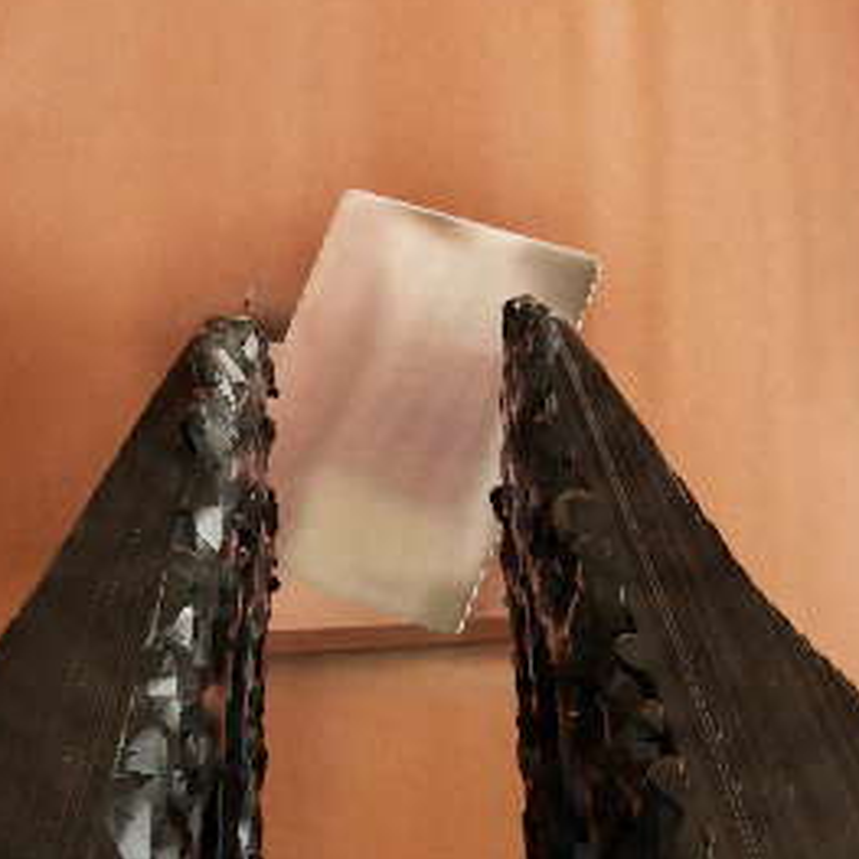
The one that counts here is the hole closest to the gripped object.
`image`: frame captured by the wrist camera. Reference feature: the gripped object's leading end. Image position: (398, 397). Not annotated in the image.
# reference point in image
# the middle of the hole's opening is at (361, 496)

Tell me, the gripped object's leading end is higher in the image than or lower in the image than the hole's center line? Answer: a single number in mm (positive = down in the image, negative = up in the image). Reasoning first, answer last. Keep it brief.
Leading end at (398, 397), hole at (361, 496)
Gap along the axis ≈ 12.4 mm
Pushed straight in, it lands at (394, 388)
Its miss has a component of 107.4 px up in the image
Scale that way ≈ 10.4 px/mm
Offset = 107.4 / 10.4 = 10.3 mm
=> -10.3

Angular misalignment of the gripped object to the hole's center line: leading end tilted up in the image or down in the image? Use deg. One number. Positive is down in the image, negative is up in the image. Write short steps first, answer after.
Leading end at (398, 397)
10 mm back along its center line: (400, 423)
If it were straight, that would be at (402, 407)
The difference has a component of 16.6 px down in the image
At about 13.11 px/mm, that's 16.6 / 13.11 = 1.3 mm
Its back end leans asin(1.3 / 10) = 7° that way, so its leading end points up in the image
=> -7
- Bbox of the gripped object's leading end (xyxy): [212, 165, 590, 612]
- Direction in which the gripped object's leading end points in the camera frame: [0.01, -0.06, 1.00]
